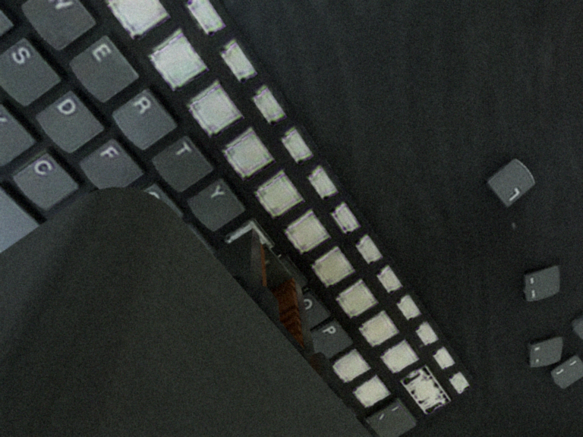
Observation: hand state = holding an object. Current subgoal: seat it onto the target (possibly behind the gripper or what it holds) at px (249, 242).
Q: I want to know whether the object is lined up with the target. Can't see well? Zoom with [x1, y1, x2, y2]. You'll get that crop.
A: [140, 180, 300, 340]
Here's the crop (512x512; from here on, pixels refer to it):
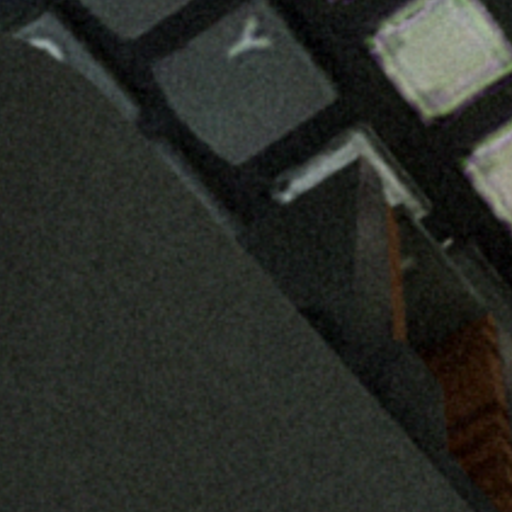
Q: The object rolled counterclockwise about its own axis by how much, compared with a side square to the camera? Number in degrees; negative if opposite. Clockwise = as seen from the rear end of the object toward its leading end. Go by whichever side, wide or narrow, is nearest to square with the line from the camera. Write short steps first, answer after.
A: Across its leading end, its midline runs from [321, 332] to [447, 255]
Square to the camera, that would run from [307, 297] to [460, 290]
So it's rolled about 33° counterclockwise
Final answer: +33
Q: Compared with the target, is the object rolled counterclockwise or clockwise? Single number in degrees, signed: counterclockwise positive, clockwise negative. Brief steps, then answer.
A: Across its leading end, its midline runs from [321, 332] to [447, 255]
Matched to the target, that would run from [321, 331] to [448, 256]
So it's rolled about 1° counterclockwise
Final answer: +1
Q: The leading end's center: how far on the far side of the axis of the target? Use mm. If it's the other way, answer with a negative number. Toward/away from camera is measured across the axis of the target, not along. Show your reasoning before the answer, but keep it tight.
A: Leading end at [384, 294], target at [350, 199]
Gap along the axis ≈ 25.2 mm
Pushed straight on, it lands at [352, 176]
Its miss has a component of 22.1 px toward the camera
Scale that way ≈ 7.83 px/mm
Offset = 22.1 / 7.83 = 2.8 mm
Final answer: -2.8
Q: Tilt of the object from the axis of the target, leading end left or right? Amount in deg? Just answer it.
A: right, 7°
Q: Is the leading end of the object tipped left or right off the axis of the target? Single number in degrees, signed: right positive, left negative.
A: +7
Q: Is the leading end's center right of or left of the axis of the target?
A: right
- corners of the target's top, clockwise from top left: [265, 190], [364, 122], [433, 208], [337, 273]
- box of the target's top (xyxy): [265, 122, 433, 273]
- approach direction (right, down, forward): [-0.19, -0.44, 0.88]
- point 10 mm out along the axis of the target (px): [362, 244]
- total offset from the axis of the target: 2.9 mm
